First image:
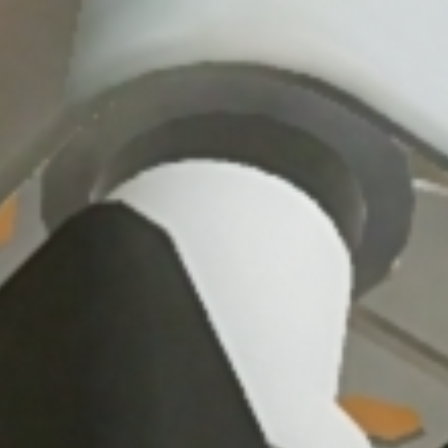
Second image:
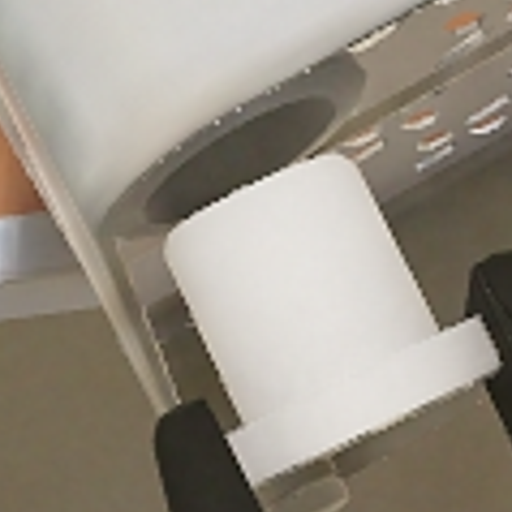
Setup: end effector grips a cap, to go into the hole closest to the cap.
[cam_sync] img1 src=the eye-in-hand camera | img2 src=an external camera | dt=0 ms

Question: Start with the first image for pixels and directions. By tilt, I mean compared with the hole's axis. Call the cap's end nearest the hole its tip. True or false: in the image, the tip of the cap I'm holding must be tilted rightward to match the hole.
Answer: False

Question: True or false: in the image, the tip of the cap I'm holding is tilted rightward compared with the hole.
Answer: True

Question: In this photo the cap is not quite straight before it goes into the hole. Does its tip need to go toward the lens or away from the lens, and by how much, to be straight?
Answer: Away from the lens, 3.6°

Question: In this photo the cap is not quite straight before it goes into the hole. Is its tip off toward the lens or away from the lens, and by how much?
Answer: Toward the lens, 3.6°

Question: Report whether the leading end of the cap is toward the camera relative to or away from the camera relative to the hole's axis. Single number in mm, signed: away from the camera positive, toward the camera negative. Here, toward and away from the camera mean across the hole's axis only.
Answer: -0.6
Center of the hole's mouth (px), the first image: (227, 215)
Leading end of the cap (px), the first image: (222, 245)
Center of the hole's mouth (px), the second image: (239, 160)
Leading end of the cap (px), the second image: (253, 197)
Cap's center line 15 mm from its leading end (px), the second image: (361, 418)
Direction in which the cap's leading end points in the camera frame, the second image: [-0.43, -0.89, 0.14]
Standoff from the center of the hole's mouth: 2.6 mm
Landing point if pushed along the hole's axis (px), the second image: (232, 162)
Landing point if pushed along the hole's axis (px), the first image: (224, 206)

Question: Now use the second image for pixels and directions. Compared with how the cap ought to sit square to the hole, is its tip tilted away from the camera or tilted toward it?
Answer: Toward it

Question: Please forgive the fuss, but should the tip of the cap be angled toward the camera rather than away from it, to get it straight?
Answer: No
